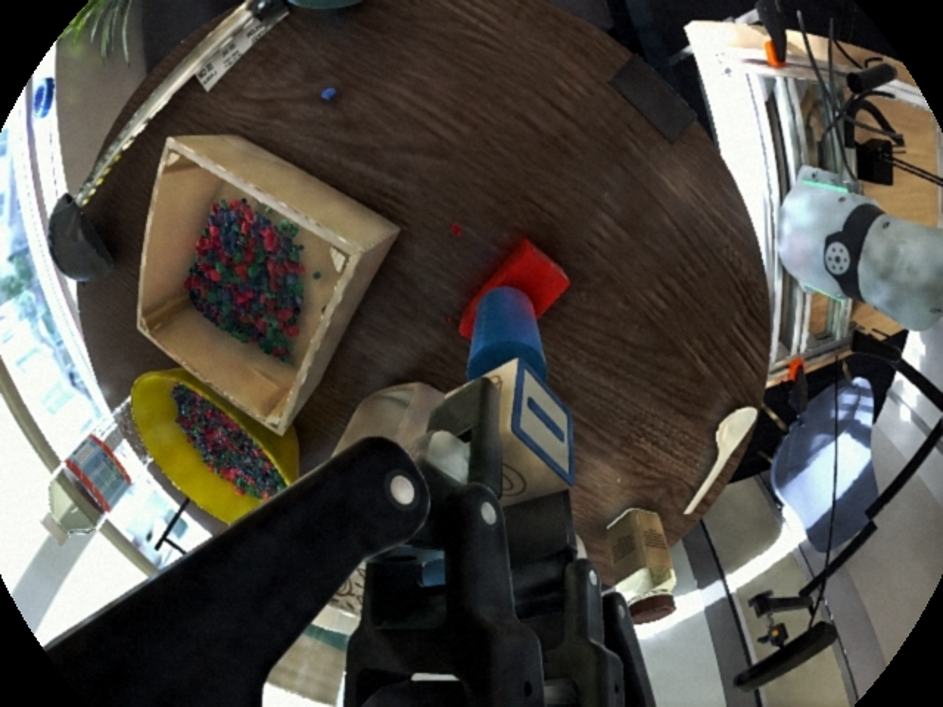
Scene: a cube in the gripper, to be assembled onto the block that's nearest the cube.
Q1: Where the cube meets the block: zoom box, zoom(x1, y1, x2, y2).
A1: zoom(430, 320, 610, 500)
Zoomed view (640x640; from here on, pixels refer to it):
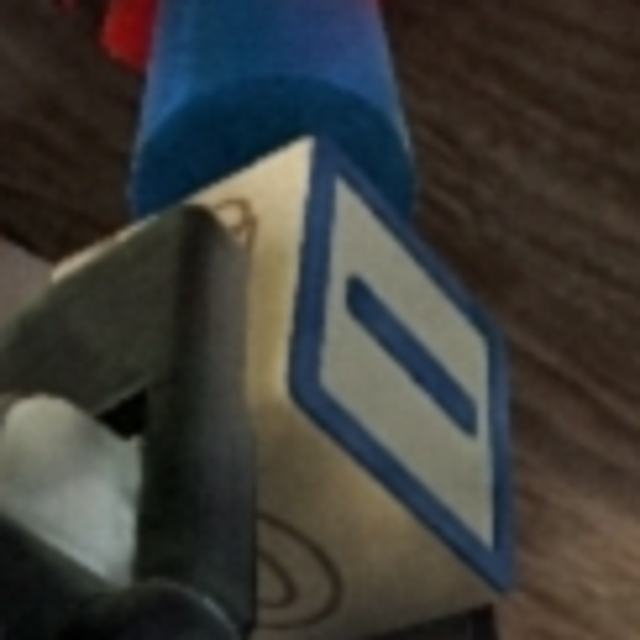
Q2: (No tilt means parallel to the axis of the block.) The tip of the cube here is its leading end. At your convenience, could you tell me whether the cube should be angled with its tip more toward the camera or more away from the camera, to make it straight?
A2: Away
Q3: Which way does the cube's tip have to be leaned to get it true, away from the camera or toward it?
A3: Away
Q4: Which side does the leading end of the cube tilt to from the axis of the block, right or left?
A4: Right
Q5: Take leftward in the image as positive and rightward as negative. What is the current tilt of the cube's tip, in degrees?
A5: -6°
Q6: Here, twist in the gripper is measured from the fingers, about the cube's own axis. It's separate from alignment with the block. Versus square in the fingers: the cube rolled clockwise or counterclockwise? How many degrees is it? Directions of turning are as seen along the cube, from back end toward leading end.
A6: 0 degrees
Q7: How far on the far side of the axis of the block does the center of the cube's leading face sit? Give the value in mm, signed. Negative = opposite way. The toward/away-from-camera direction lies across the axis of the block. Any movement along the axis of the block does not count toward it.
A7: +0.6
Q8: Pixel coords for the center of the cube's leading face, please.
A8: [277, 300]
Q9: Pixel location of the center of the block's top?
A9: [273, 205]
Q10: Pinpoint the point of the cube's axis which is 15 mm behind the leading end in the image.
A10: [259, 426]
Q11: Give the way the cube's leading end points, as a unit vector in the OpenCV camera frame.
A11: [0.17, -0.60, 0.78]
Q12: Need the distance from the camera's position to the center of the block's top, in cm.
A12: 13.0 cm
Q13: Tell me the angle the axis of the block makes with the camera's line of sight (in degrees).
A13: 33 degrees
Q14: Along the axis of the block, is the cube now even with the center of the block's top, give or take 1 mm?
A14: No
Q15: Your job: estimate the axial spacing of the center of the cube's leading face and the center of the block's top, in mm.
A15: 15.4 mm
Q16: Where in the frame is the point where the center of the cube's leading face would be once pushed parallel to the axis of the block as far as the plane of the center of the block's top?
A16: [275, 209]
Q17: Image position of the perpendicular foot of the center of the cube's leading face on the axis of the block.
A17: [275, 295]
